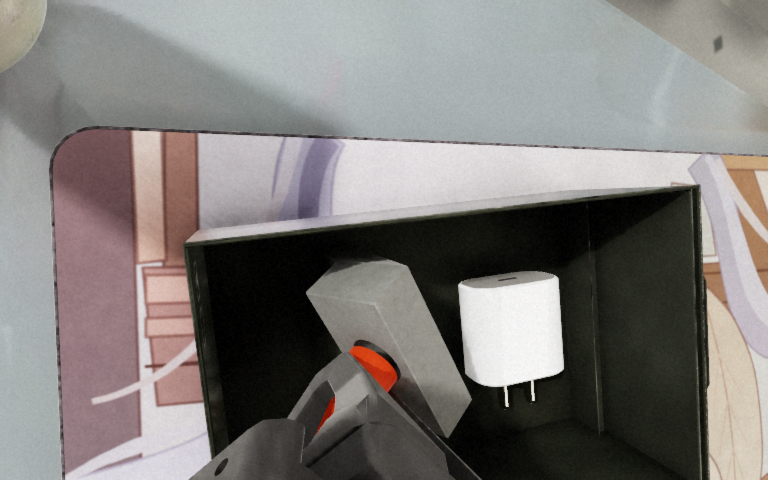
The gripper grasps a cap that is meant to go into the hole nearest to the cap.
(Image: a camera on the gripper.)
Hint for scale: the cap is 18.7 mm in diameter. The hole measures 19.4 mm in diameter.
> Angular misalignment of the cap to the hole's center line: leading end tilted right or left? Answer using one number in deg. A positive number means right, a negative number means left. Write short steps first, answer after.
Leading end at [373, 364]
10 mm back along its center line: [357, 388]
If it were straight, that would be at [355, 386]
The difference has a component of 2.0 px right
At about 3.07 px/mm, that's 2.0 / 3.07 = 0.7 mm
Its rear end leans asin(0.7 / 10) = 4° that way, so its leading end points left
Answer: -4
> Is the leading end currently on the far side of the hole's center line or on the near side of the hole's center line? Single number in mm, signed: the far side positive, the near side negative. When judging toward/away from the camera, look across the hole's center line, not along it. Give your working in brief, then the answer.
Leading end at [373, 364], hole at [376, 360]
Gap along the axis ≈ 0.7 mm
Pushed straight in, it lands at [374, 363]
Its miss has a component of 3.3 px to the far side
Scale that way ≈ 1.22 px/mm
Offset = 3.3 / 1.22 = 2.7 mm
Answer: +2.7
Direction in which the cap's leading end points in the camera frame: [0.52, -0.64, 0.57]
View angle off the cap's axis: 67 deg
